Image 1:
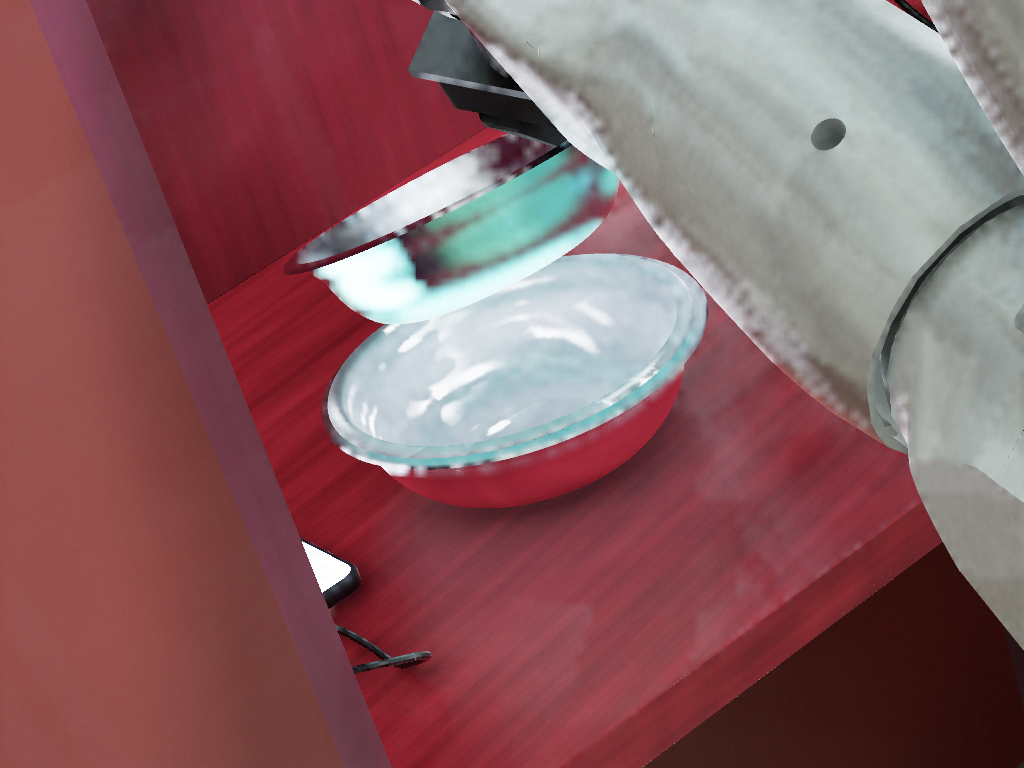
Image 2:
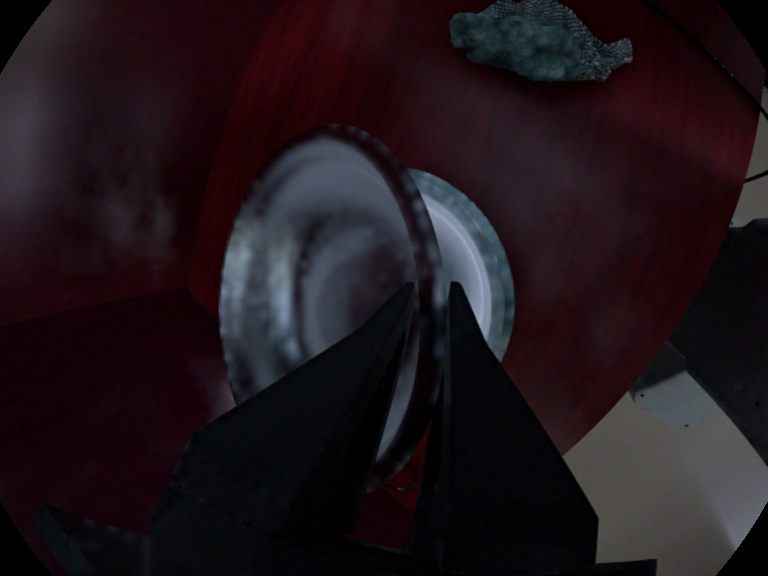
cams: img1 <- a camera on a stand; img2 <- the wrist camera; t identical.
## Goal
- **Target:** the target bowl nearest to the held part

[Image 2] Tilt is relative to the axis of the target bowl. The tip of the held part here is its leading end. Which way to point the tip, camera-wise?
Away from the camera.
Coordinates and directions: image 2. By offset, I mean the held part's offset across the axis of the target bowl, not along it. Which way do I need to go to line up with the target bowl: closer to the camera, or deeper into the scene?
Deeper into the scene.
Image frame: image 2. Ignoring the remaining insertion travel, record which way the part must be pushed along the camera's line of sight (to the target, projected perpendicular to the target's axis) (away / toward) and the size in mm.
Away, 8 mm
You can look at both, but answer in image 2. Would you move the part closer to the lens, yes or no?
No
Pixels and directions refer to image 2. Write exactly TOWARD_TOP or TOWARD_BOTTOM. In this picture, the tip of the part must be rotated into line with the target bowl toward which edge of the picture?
TOWARD_TOP
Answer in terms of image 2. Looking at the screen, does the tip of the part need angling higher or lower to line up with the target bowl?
Higher
